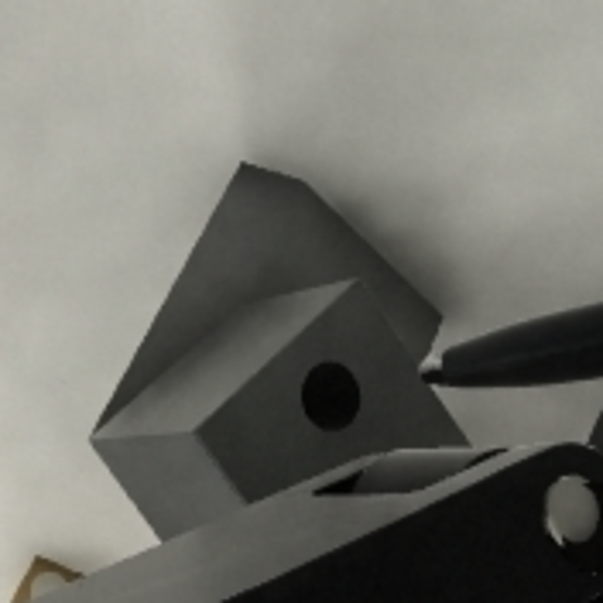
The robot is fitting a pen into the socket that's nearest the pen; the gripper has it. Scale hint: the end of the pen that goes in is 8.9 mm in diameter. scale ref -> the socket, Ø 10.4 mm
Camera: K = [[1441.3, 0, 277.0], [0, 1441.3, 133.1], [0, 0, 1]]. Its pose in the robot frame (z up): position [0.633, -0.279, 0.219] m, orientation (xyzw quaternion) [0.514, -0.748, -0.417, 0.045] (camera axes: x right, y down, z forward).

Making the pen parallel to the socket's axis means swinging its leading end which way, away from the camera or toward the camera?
Away

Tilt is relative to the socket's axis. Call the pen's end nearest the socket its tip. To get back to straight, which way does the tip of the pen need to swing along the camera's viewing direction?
Away from the camera

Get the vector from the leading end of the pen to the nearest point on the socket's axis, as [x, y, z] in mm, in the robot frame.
[-0.2, 0.5, 2.3]

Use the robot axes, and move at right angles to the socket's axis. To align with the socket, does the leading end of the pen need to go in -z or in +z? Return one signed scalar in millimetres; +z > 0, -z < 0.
2.3

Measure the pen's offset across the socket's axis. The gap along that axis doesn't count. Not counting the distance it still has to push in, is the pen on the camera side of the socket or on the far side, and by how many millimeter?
On the far side, 1.5 mm.

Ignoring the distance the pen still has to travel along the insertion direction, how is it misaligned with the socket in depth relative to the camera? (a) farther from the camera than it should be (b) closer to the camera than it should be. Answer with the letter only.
a

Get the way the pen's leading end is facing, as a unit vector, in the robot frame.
[-0.34, 0.93, -0.16]

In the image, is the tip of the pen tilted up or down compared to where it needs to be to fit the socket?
down

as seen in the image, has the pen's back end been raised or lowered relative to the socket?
it's been raised.
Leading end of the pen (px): (427,372)
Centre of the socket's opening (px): (331,396)
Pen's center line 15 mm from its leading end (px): (499,358)
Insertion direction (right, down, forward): [-0.50, 0.21, 0.84]
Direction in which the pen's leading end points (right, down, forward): [-0.53, 0.25, 0.81]
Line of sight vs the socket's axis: 32.4°
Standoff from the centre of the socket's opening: 22.8 mm
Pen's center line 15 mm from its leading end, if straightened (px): (495,363)
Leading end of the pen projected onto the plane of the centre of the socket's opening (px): (338,383)
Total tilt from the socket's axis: 3.4°
